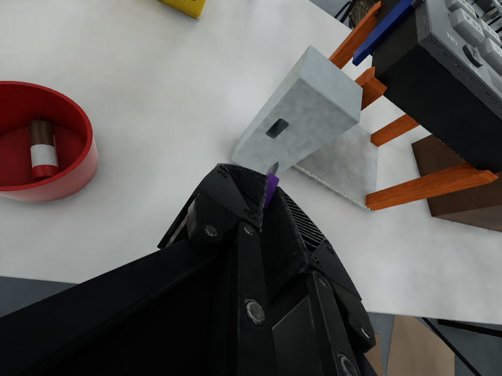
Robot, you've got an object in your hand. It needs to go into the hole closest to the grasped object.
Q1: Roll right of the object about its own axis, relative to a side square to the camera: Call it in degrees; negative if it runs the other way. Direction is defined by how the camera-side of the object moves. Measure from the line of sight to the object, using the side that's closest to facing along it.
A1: 18
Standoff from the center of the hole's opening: 32.8 mm

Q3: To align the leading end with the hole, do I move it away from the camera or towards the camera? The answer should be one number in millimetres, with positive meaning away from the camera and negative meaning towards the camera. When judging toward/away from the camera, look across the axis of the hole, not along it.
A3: -2.3

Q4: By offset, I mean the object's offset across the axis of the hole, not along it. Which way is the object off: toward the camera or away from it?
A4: Away from the camera, 2.3 mm.

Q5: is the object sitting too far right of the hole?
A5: yes

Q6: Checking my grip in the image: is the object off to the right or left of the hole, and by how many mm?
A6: Right, 7.9 mm
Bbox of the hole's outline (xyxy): [264, 117, 290, 139]
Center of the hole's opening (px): (276, 129)
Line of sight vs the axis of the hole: 46°
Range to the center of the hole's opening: 18.3 cm

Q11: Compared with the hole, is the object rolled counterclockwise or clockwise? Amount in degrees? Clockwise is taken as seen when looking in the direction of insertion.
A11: 0°
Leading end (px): (275, 163)
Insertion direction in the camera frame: [0.30, -0.84, 0.45]
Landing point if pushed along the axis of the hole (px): (285, 133)
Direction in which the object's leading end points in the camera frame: [0.39, -0.77, 0.50]
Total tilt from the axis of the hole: 7°
